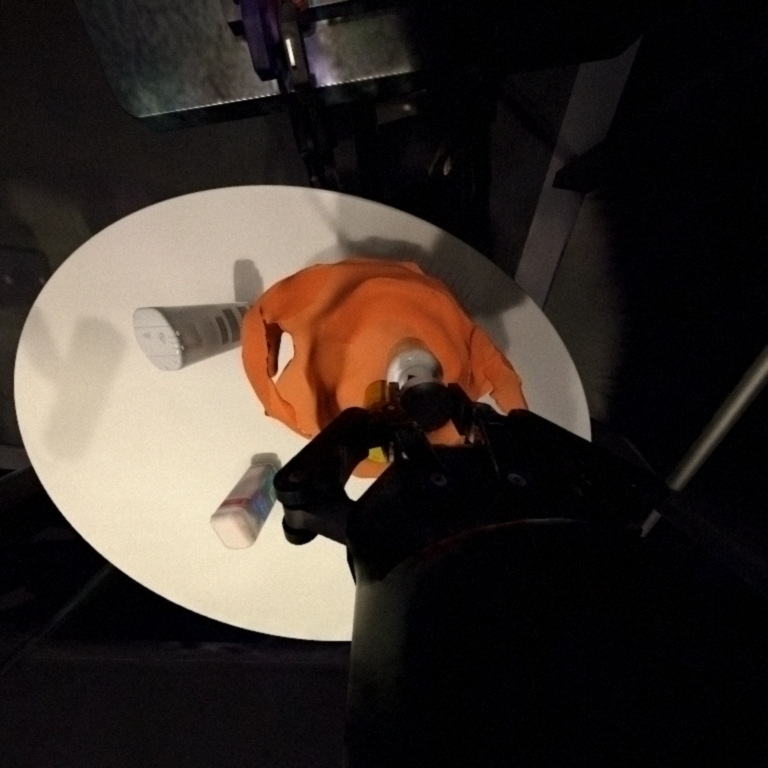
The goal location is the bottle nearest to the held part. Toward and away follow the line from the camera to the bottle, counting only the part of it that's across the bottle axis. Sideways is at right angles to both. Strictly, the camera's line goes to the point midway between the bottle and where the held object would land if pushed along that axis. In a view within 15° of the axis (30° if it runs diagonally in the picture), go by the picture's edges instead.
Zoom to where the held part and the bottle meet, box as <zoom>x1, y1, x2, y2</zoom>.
<zoom>360, 350, 460, 450</zoom>
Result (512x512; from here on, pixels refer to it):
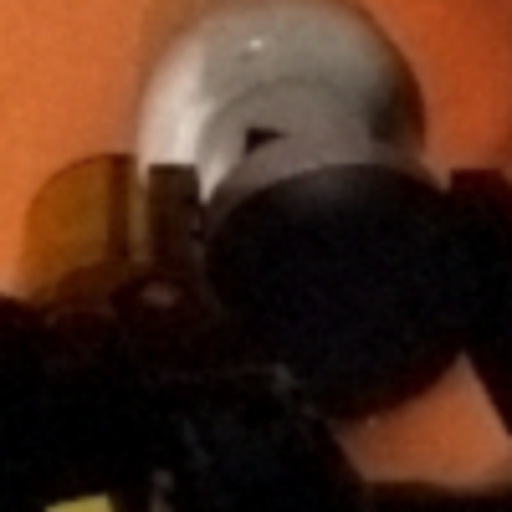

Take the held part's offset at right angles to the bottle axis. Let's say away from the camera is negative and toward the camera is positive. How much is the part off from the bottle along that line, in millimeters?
+4.3 mm

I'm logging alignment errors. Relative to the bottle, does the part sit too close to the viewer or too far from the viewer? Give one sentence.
It sits too close to the viewer.
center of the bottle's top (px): [297, 191]
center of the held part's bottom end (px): [318, 245]
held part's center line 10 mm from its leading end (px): [330, 277]
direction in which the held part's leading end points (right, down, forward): [-0.01, -0.38, 0.93]
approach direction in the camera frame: [0.01, -0.38, 0.93]
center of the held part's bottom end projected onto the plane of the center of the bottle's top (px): [291, 168]
